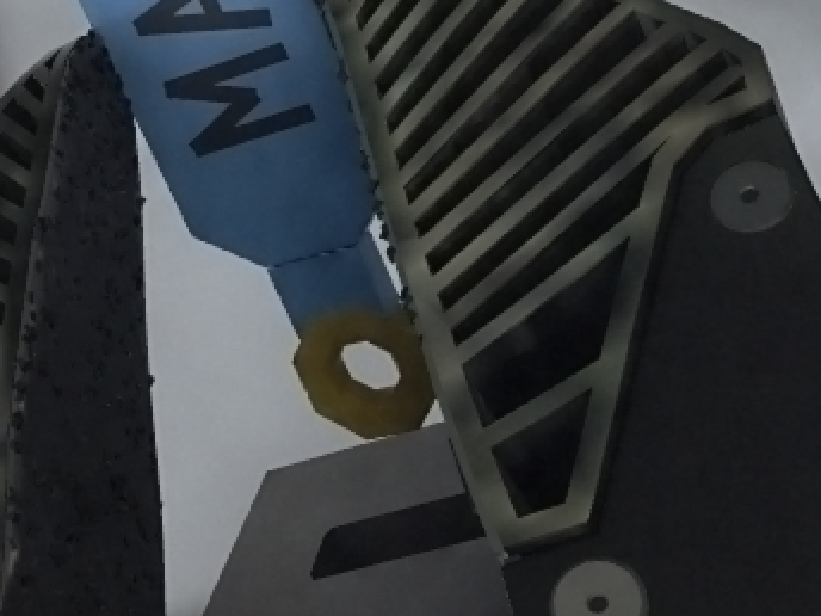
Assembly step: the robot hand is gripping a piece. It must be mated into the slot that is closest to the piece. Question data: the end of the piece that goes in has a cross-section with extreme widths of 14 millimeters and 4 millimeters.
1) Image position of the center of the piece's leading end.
(398, 426)

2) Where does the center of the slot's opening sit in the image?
(406, 531)

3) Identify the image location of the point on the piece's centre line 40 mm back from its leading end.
(229, 55)

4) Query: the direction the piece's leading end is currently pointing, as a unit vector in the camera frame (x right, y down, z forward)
[0.39, 0.88, 0.28]

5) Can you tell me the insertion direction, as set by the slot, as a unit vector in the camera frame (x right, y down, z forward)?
[0.38, 0.89, 0.26]

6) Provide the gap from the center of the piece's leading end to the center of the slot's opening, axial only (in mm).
10.4 mm

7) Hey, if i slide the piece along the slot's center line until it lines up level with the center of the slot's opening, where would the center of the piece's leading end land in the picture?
(437, 515)

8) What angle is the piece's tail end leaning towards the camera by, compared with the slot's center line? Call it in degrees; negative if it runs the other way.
1

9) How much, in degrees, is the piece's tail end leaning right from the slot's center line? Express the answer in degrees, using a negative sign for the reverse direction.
-1

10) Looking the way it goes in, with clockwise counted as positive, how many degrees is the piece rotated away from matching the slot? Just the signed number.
+10

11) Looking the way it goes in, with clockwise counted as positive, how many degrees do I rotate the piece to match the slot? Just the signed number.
-10
